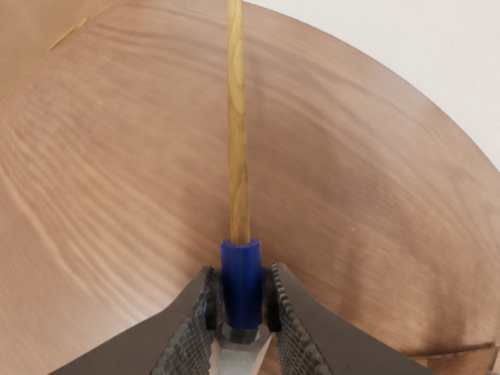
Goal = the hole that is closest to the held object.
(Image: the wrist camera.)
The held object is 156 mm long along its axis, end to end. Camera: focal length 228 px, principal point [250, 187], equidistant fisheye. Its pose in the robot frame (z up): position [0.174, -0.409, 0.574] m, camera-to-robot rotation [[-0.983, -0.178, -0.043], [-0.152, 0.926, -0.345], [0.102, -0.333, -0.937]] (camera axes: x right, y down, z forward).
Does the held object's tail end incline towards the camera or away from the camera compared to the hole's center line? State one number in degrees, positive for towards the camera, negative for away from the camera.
-6.3
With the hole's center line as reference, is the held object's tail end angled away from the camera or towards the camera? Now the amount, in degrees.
6.3 degrees away
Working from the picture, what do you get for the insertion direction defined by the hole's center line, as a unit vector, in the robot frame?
[0.00, 0.87, -0.50]
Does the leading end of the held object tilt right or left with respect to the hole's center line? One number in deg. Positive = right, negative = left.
+13.2
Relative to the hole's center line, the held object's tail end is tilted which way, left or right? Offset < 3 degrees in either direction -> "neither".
left
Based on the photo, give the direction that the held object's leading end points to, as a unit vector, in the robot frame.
[-0.21, 0.91, -0.36]
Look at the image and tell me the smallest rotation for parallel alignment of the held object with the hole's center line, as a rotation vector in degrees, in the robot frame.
[-8, -6, -11]
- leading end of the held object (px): [244, 320]
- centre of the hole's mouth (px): [240, 330]
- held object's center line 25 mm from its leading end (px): [241, 268]
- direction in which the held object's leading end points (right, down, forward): [0.03, 1.00, 0.03]
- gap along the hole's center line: 6.3 mm
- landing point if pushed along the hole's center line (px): [241, 330]
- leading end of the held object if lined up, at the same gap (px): [243, 320]
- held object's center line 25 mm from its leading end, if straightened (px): [255, 273]
